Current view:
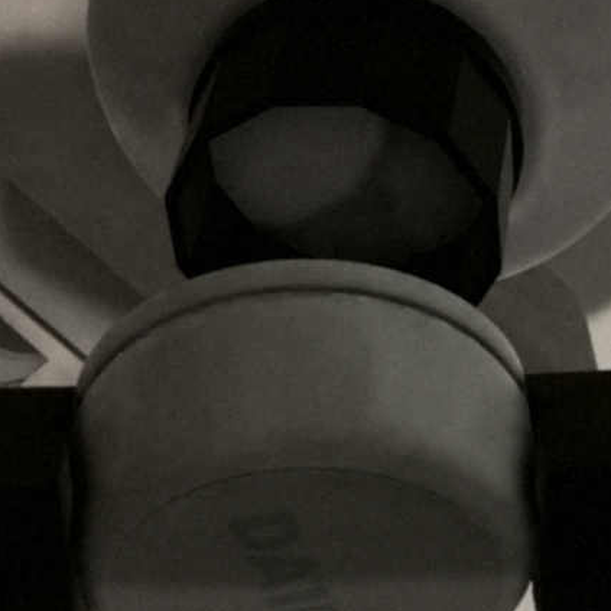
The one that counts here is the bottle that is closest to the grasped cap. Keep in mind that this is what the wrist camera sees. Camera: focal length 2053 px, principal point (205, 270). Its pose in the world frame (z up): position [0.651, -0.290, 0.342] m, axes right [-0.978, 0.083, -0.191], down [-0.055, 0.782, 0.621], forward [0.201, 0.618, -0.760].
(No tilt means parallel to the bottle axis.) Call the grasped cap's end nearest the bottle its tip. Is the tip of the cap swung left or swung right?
It's swung left.
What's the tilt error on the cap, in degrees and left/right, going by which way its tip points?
12° left
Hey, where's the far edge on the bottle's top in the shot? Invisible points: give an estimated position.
(303, 358)
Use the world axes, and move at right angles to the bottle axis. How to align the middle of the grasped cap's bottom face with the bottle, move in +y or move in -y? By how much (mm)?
2.6 mm +y
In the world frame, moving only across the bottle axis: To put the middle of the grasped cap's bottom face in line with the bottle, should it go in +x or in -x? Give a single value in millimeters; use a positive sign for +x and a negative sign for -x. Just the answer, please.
1.4
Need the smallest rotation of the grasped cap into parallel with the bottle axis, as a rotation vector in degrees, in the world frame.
[9, 10, 0]
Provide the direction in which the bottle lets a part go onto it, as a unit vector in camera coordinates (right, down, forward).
[0.19, -0.62, 0.76]
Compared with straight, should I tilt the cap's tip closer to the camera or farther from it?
Farther from the camera.
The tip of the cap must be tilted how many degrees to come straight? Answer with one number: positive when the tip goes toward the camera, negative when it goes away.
-6°
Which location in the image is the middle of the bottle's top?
(332, 234)
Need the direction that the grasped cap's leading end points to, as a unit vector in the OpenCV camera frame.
[0.00, -0.73, 0.68]
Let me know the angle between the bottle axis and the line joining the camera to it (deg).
39
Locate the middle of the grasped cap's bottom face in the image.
(299, 410)
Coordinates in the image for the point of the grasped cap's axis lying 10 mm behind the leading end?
(302, 501)
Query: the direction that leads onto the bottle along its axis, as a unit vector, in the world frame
[0.00, 0.00, -1.00]
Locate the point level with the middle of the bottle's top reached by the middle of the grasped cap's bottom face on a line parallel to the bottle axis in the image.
(345, 214)
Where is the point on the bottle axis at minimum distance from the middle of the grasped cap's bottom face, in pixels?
(285, 431)
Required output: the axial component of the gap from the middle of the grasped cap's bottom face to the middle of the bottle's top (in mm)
29.0
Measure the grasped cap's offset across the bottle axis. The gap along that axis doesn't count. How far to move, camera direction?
2.9 mm away from the camera.
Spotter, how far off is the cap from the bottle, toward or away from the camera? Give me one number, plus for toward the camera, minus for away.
+2.9 mm
